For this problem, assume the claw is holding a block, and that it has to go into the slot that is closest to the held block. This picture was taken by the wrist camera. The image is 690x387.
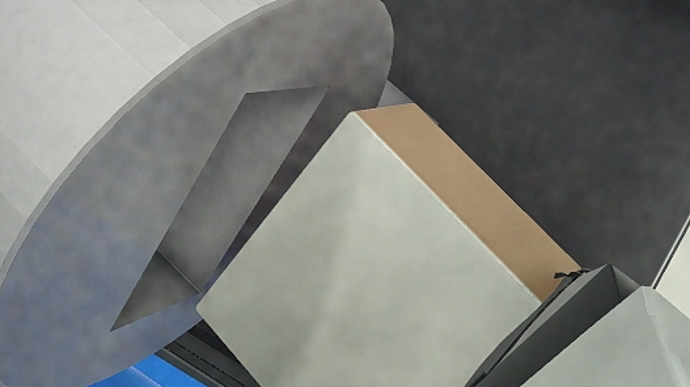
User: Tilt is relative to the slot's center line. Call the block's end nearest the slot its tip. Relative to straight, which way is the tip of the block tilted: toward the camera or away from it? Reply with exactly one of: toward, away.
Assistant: toward
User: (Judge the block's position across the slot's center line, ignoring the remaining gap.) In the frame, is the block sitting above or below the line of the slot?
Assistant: Above
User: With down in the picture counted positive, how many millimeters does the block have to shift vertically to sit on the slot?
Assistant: 12.8 mm
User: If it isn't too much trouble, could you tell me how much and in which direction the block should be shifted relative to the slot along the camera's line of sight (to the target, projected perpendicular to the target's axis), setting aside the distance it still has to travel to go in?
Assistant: 7.7 mm toward the camera
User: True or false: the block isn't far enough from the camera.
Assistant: False
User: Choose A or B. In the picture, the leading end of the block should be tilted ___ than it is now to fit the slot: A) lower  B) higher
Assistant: A
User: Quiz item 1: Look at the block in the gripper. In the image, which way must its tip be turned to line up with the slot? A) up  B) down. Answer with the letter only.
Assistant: B
